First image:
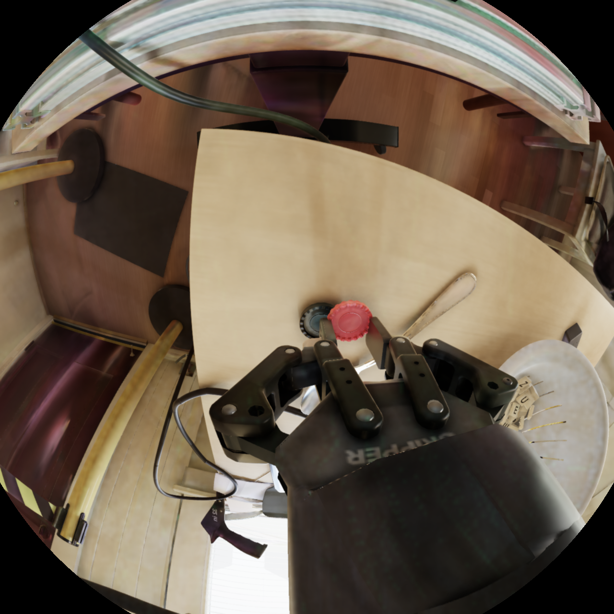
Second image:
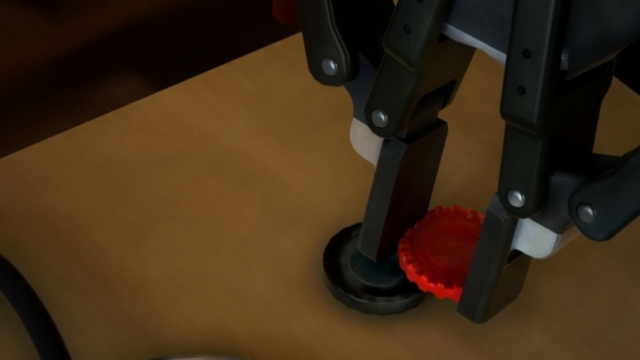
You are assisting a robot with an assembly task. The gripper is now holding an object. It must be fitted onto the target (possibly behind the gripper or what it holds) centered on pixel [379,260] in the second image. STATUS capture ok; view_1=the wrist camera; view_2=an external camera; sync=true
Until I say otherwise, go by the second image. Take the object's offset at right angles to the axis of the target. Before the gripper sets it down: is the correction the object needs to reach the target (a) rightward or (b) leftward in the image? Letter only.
b

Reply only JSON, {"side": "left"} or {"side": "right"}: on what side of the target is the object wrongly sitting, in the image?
{"side": "right"}

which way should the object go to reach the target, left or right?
left

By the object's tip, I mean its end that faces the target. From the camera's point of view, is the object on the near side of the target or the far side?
The near side.

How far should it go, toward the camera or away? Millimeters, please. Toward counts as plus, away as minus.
-2.3 mm
